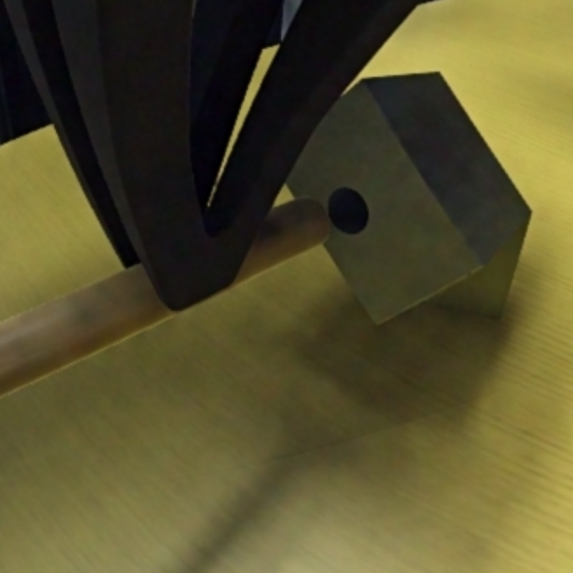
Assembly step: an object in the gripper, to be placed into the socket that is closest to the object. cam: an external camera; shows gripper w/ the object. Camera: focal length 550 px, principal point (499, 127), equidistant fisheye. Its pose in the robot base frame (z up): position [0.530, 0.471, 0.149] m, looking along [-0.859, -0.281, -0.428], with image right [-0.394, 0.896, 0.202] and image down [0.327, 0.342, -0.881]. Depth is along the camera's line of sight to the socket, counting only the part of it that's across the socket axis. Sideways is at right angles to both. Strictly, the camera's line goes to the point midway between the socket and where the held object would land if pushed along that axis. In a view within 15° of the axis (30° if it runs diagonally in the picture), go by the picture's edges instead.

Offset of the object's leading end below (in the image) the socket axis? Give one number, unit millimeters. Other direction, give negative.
-2
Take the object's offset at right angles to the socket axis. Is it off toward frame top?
Yes
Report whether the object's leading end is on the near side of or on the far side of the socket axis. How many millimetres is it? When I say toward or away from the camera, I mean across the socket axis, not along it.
2 mm to the near side
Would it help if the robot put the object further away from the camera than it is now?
Yes
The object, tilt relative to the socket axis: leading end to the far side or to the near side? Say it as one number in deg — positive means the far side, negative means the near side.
-1
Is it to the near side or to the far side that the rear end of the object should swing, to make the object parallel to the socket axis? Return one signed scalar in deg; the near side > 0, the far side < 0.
1
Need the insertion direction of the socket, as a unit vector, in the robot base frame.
[-0.97, -0.05, -0.24]
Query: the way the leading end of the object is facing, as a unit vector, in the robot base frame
[-0.97, -0.03, -0.22]
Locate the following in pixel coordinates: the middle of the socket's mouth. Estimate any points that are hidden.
(347, 211)
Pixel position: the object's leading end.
(313, 219)
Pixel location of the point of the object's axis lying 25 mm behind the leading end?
(241, 252)
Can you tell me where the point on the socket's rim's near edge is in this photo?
(365, 202)
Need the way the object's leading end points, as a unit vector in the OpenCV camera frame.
[0.31, -0.13, 0.94]
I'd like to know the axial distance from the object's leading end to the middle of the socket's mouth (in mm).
16
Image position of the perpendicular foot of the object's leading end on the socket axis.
(312, 228)
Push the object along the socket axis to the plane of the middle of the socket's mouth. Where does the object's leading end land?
(349, 202)
